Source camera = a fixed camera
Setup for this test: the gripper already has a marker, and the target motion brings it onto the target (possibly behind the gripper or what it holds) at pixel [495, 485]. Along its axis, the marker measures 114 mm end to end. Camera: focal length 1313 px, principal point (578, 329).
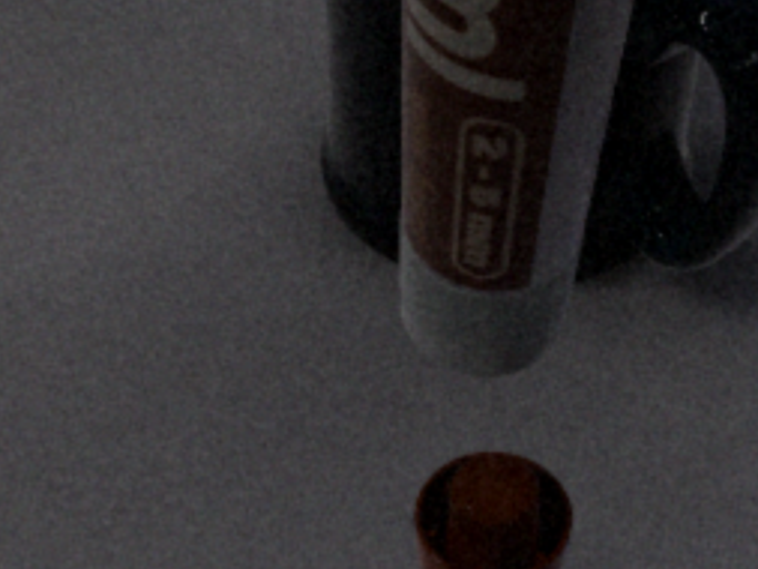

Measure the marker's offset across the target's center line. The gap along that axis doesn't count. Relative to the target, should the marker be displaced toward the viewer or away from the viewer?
Toward the viewer
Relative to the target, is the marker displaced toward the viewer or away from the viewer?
Away from the viewer
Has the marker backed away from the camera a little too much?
Yes
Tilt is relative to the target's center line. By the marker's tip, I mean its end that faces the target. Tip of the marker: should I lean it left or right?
Right.
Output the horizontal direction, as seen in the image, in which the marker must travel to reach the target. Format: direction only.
right
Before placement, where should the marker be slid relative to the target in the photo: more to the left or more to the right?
It should be slid more to the right.
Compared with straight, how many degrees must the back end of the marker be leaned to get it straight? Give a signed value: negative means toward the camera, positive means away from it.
+14°
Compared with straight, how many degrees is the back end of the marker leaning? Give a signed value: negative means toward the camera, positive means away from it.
-14°
